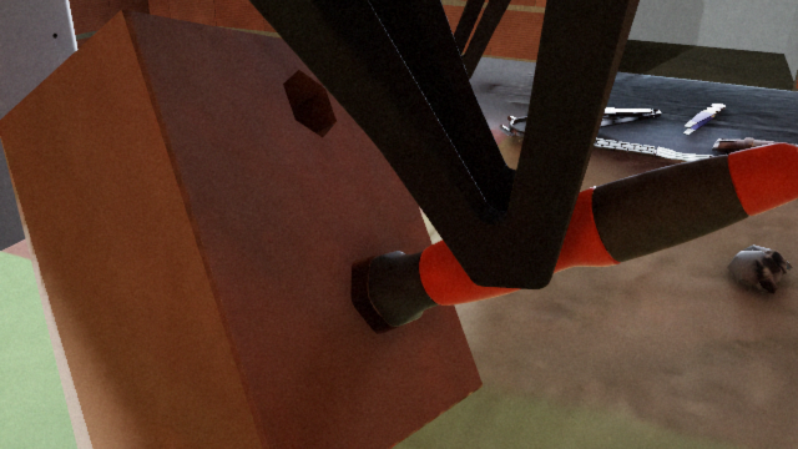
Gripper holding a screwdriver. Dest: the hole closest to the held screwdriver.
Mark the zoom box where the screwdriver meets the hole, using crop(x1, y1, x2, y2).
crop(300, 129, 620, 449)
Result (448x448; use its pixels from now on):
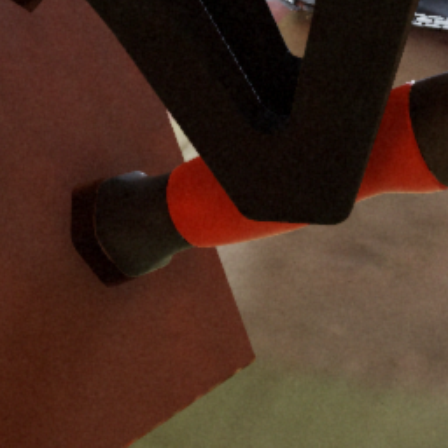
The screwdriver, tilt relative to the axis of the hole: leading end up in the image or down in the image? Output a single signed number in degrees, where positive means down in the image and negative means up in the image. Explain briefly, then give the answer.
Leading end at (116, 228)
50 mm back along its center line: (409, 141)
If it were straight, that would be at (405, 122)
The difference has a component of 18.5 px down in the image
At about 7.65 px/mm, that's 18.5 / 7.65 = 2.4 mm
Its tail end leans asin(2.4 / 50) = 3° that way, so its leading end points up in the image
Answer: -3
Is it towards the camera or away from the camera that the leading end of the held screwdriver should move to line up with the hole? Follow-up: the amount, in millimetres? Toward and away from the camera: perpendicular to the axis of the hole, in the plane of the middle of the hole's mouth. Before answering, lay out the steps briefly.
Leading end at (116, 228), hole at (107, 231)
Gap along the axis ≈ 1.7 mm
Pushed straight in, it lands at (108, 231)
Its miss has a component of 0.9 px away from the camera
Scale that way ≈ 3.72 px/mm
Offset = 0.9 / 3.72 = 0.2 mm
Answer: 0.2 mm towards
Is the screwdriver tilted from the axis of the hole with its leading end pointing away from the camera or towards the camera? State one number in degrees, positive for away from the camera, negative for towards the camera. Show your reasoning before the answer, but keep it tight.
Leading end at (116, 228)
50 mm back along its center line: (409, 141)
If it were straight, that would be at (405, 122)
The difference has a component of 2.9 px towards the camera
At about 2.47 px/mm, that's 2.9 / 2.47 = 1.2 mm
Its tail end leans asin(1.2 / 50) = 1° that way, so its leading end points away from the camera
Answer: 1
